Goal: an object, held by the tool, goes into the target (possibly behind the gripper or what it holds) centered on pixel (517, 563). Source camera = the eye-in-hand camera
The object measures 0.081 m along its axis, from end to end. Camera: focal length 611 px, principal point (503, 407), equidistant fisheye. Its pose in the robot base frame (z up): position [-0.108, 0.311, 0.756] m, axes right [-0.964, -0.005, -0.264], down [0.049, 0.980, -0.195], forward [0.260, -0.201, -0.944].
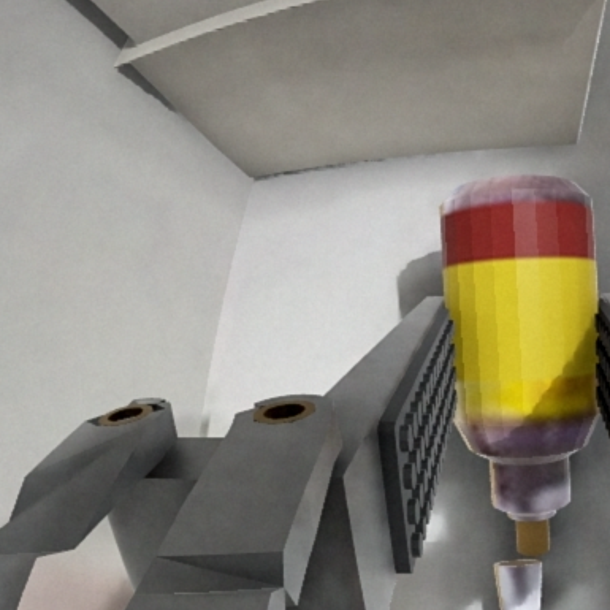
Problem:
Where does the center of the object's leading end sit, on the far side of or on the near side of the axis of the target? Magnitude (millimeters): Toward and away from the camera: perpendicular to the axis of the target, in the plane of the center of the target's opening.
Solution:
Unclear from this view: probably between 2.0 mm to the near side and 10.0 mm to the far side. A closer look or another angle would help.

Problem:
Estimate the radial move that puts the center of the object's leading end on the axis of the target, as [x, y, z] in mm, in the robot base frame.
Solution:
[2.4, 0.6, 5.8]

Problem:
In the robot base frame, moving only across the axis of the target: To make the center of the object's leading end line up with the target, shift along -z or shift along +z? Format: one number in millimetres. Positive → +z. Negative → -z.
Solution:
5.8

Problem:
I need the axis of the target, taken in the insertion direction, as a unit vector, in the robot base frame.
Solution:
[-0.04, 1.00, -0.09]

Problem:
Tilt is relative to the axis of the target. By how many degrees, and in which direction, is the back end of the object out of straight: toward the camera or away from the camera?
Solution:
16.0°, toward the camera

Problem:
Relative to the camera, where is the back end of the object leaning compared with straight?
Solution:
Toward the camera

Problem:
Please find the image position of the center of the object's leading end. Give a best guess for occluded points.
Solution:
(533, 549)

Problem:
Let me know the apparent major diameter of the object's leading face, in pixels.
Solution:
32 px

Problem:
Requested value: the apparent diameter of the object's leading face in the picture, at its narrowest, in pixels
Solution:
12 px

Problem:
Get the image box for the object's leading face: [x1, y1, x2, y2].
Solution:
[517, 543, 549, 555]

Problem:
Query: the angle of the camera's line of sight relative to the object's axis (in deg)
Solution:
68.0°

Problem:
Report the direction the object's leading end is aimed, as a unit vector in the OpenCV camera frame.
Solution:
[0.05, 0.99, 0.15]

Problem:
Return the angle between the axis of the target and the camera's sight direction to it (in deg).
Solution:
82.8°

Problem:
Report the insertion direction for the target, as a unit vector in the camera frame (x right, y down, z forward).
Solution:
[0.06, 0.99, -0.13]

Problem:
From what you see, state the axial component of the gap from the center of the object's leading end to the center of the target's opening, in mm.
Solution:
2.3 mm

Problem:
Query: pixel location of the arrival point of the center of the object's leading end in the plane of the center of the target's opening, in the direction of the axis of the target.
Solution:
(534, 559)

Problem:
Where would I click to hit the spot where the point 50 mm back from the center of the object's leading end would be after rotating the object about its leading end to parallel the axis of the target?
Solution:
(520, 335)
